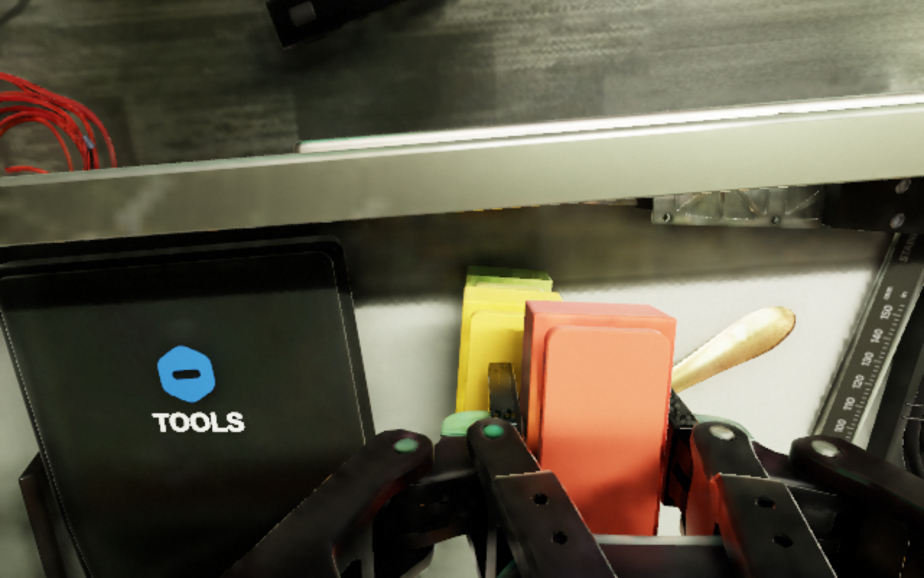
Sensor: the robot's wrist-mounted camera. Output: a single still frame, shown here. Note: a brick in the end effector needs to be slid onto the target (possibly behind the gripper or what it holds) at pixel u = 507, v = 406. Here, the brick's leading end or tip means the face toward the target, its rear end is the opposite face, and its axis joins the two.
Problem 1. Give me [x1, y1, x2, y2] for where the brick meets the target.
[390, 188, 780, 578]
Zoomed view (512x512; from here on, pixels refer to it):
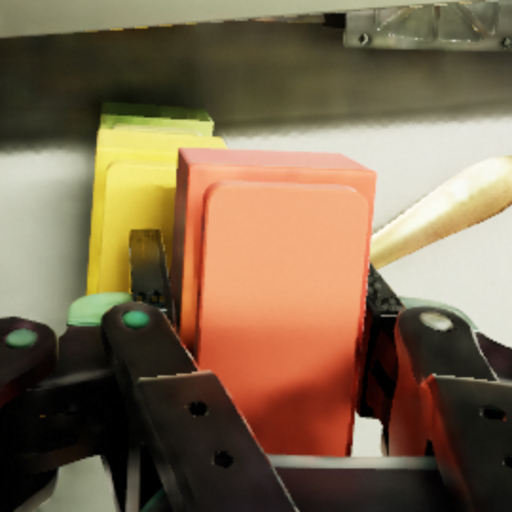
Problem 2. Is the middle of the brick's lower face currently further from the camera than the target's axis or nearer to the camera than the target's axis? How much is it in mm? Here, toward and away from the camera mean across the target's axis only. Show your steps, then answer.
Leading end at (249, 306), target at (154, 286)
Gap along the axis ≈ 25.1 mm
Pushed straight on, it lands at (231, 257)
Its miss has a component of 12.8 px nearer to the camera
Scale that way ≈ 3.99 px/mm
Offset = 12.8 / 3.99 = 3.2 mm
Answer: Nearer, 3.2 mm
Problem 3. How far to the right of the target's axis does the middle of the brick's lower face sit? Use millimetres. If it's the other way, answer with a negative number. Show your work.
Leading end at (249, 306), target at (154, 286)
Gap along the axis ≈ 25.1 mm
Pushed straight on, it lands at (231, 257)
Its miss has a component of 81.5 px to the right
Scale that way ≈ 4.3 px/mm
Offset = 81.5 / 4.3 = 19.0 mm
Answer: 19.0
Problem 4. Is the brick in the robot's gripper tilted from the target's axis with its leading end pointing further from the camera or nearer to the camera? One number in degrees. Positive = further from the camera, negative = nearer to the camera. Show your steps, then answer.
If it were straight, the brick would be seen about 28° from end-on
It's seen about 23° from end-on
Its rear end leans 28 - 23 = 5° nearer to the camera, so its leading end points further from the camera
Answer: 5
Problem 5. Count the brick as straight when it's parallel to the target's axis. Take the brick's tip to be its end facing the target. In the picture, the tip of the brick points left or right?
left
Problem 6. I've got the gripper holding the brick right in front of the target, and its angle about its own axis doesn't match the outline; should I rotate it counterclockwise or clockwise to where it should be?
Rotate it 2° clockwise.
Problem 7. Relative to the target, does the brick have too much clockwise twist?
No.
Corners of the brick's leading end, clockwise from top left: (177, 146), (342, 152), (317, 457), (161, 451)
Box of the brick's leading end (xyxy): [161, 146, 342, 457]
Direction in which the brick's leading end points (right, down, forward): [0.01, -0.14, 0.99]
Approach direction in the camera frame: [0.03, -0.23, 0.97]
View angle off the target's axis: 25°
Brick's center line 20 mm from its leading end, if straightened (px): (268, 358)
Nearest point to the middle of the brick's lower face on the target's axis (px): (159, 339)
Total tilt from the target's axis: 5°
